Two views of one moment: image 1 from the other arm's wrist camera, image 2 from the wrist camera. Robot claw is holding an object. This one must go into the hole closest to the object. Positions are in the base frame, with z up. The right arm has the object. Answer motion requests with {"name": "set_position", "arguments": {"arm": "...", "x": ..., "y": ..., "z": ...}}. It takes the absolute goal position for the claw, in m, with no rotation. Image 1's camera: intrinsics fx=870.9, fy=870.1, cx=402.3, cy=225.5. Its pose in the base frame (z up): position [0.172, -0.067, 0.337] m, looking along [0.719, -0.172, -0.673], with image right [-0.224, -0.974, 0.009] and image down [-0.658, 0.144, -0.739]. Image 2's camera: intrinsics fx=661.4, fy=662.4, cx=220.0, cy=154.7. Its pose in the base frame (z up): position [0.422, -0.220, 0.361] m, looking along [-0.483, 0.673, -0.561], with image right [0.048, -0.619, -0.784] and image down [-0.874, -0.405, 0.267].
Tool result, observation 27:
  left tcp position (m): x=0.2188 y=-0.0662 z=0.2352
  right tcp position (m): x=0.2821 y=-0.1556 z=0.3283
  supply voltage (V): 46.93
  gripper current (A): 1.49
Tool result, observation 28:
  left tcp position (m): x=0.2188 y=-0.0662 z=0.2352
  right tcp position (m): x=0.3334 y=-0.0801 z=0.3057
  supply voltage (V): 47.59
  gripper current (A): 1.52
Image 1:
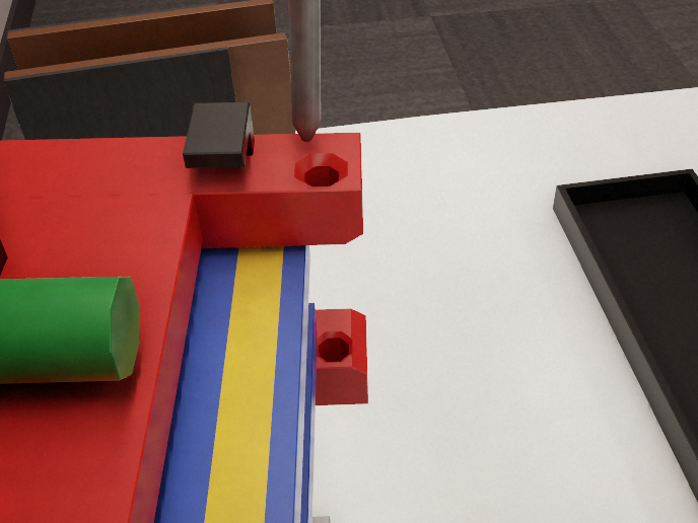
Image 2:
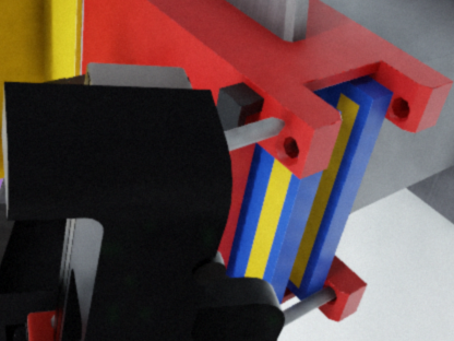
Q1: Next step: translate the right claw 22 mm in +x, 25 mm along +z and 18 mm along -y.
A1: {"name": "set_position", "arguments": {"arm": "right", "x": 0.3554, "y": -0.0981, "z": 0.3307}}
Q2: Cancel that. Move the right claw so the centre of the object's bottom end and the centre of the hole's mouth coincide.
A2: {"name": "set_position", "arguments": {"arm": "right", "x": 0.3241, "y": -0.0817, "z": 0.3043}}
